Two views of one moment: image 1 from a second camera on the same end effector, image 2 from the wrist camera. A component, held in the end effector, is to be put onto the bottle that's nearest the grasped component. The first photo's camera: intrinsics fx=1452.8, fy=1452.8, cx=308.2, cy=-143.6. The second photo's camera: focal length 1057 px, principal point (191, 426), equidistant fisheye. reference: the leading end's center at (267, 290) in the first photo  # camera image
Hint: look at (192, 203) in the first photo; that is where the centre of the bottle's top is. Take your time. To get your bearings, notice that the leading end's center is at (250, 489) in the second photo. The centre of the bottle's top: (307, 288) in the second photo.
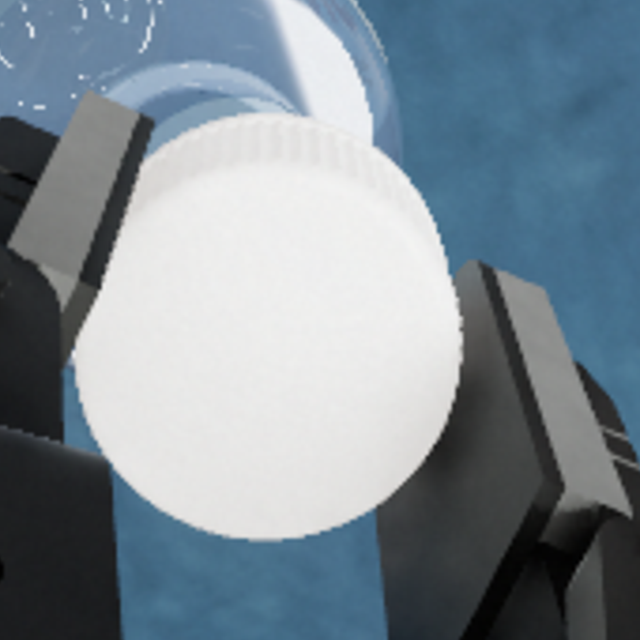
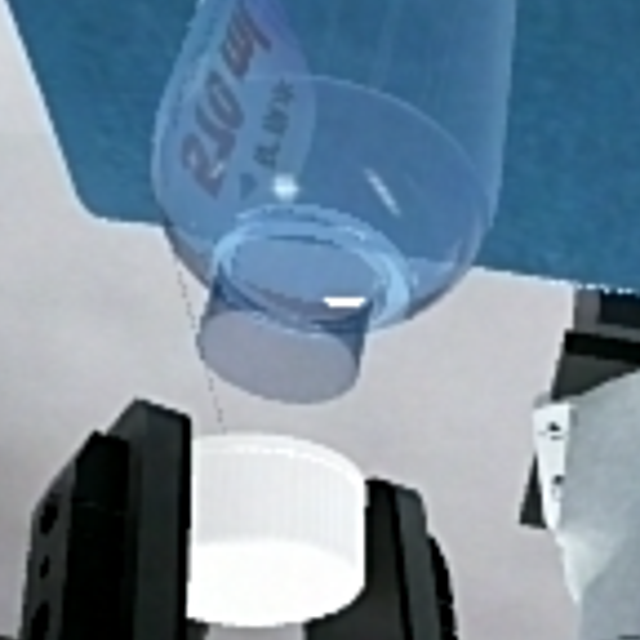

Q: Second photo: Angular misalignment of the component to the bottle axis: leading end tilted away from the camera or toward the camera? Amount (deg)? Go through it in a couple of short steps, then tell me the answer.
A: If it were straight, the component would be seen about 66° from end-on
It's seen about 63° from end-on
Its rear end leans 66 - 63 = 3° toward the camera, so its leading end points away from the camera
So: Away, 3°
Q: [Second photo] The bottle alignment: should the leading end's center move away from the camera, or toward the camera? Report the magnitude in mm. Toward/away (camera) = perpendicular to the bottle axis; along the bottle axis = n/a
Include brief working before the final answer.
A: The second photo: leading end at (250, 489), bottle at (307, 288)
The first photo: leading end at (267, 290), bottle at (192, 203)
Let g be the gap along the axis, d the offset away from the second photo's camera, and s the offset to the right in the second photo
s ≈ -0.5 mm
In the second photo it looks 29.0 mm out along the axis: 0.81 g + 0.58 d = 29.0
In the first photo it looks 10.1 mm out along the axis: 0.28 g - 0.78 d - 0.56 s = 10.1
Solving: g = 35.7 mm, d = 0.2 mm
So: Toward, 0.2 mm
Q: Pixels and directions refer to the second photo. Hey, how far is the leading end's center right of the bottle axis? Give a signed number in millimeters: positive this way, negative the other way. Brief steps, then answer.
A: Leading end at (250, 489), bottle at (307, 288)
Gap along the axis ≈ 35.4 mm
Pushed straight on, it lands at (304, 288)
Its miss has a component of 2.9 px left
Scale that way ≈ 6.42 px/mm
Offset = 2.9 / 6.42 = 0.5 mm
So: -0.5
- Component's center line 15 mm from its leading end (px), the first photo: (269, 356)
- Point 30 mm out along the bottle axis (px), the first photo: (249, 277)
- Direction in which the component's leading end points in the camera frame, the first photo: [-0.04, -0.05, 1.00]
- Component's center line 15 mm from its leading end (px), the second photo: (247, 589)
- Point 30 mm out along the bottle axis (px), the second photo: (263, 455)
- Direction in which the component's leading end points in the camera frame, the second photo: [0.05, -0.87, 0.50]
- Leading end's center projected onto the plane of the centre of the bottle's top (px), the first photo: (196, 199)
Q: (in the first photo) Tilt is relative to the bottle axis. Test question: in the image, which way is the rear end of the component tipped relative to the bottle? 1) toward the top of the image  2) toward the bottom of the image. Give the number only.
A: 2
